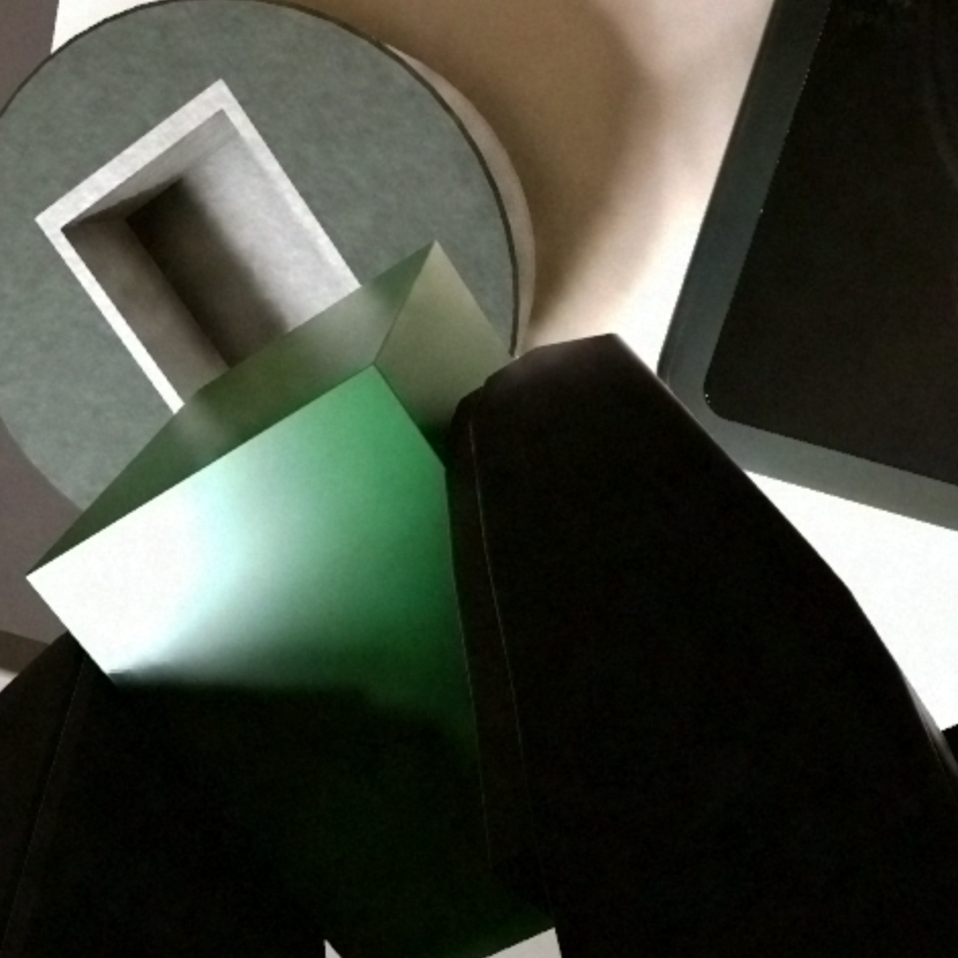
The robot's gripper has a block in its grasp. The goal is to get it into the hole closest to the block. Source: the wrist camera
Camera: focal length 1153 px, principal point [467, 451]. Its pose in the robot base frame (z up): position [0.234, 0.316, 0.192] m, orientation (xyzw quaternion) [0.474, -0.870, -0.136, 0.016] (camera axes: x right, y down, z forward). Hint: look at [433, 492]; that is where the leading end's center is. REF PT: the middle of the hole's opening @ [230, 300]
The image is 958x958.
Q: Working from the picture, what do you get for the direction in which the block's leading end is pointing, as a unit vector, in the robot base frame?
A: [0.11, -0.03, -0.99]
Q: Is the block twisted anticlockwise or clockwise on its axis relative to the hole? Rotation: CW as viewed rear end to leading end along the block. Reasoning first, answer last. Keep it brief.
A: Across its leading end, its midline runs from [312, 317] to [542, 651]
Matched to the hole, that would run from [307, 320] to [547, 648]
So it's rolled about 2° clockwise
Final answer: Clockwise
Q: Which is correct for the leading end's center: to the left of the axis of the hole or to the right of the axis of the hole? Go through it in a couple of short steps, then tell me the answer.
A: Leading end at [433, 492], hole at [230, 300]
Gap along the axis ≈ 46.2 mm
Pushed straight in, it lands at [479, 390]
Its miss has a component of 246.9 px to the right
Scale that way ≈ 7.57 px/mm
Offset = 246.9 / 7.57 = 32.6 mm
Final answer: Right
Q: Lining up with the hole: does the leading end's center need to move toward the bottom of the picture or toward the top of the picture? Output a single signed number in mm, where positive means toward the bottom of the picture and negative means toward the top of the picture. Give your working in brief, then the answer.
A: Leading end at [433, 492], hole at [230, 300]
Gap along the axis ≈ 46.2 mm
Pushed straight in, it lands at [479, 390]
Its miss has a component of 85.9 px toward the bottom of the picture
Scale that way ≈ 7.62 px/mm
Offset = 85.9 / 7.62 = 11.3 mm
Final answer: -11.3
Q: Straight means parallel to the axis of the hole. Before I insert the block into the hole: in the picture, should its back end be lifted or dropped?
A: Lifted
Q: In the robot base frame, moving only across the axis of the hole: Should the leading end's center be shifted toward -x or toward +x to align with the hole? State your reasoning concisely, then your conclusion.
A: Move to the right ≈ -32.6 mm, along [-0.55, -0.83, 0.00]
Move toward the bottom of the picture ≈ -11.3 mm, along [-0.83, 0.55, 0.00]
x: -32.6 × -0.55 + -11.3 × -0.83 = 27.3 mm
Final answer: +x
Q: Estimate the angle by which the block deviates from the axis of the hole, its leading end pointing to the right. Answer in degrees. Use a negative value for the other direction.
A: -2
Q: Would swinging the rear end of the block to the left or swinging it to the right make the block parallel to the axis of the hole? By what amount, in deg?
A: Left, 2°
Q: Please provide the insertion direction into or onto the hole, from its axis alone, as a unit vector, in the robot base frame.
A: [0.00, 0.00, -1.00]
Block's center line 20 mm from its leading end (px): [407, 596]
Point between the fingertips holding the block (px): [368, 580]
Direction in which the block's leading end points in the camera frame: [0.07, -0.36, 0.93]
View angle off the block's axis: 24°
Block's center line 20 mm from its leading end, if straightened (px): [398, 568]
